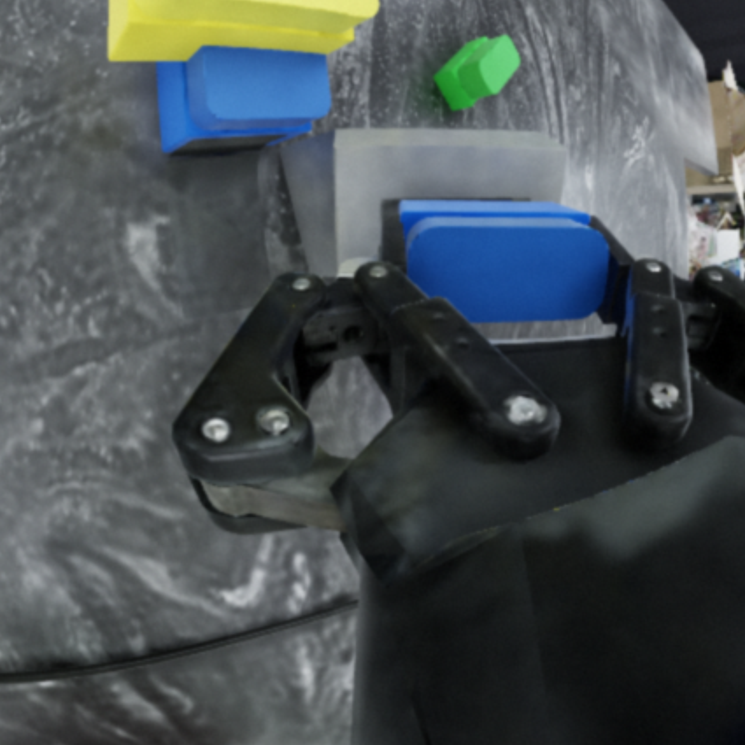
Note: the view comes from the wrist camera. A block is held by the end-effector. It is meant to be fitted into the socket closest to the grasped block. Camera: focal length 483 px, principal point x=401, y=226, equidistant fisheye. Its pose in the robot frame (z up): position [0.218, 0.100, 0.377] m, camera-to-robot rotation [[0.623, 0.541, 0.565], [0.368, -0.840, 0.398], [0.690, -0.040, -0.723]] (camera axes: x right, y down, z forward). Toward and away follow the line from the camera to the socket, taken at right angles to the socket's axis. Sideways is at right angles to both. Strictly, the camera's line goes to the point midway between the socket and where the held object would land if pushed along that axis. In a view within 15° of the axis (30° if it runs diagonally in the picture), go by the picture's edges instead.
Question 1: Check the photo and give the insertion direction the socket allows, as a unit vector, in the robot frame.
[0.24, 0.65, -0.72]
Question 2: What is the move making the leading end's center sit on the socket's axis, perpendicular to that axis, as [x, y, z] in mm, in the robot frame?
[-1.9, -4.5, -4.7]
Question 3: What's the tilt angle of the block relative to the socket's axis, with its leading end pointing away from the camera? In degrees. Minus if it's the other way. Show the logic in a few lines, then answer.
Leading end at x=478, y=239
50 mm back along its center line: x=506, y=269
If it were straight, that would be at x=517, y=305
The difference has a component of 34.2 px towards the camera
At about 2.65 px/mm, that's 34.2 / 2.65 = 12.9 mm
Its back end leans asin(12.9 / 50) = 15° that way, so its leading end points away from the camera
So: 15
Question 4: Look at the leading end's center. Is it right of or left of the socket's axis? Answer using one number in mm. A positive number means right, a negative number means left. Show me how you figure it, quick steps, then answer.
Leading end at x=478, y=239, socket at x=456, y=234
Gap along the axis ≈ 13.0 mm
Pushed straight in, it lands at x=470, y=227
Its miss has a component of 15.8 px right
Scale that way ≈ 2.35 px/mm
Offset = 15.8 / 2.35 = 6.7 mm
So: 6.7
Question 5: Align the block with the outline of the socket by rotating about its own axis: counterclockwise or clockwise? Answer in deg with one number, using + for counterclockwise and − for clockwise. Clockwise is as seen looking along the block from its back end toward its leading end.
0
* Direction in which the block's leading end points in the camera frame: [-0.02, -0.15, 0.99]
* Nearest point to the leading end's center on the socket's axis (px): x=462, y=247
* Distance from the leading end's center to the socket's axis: 6.7 mm
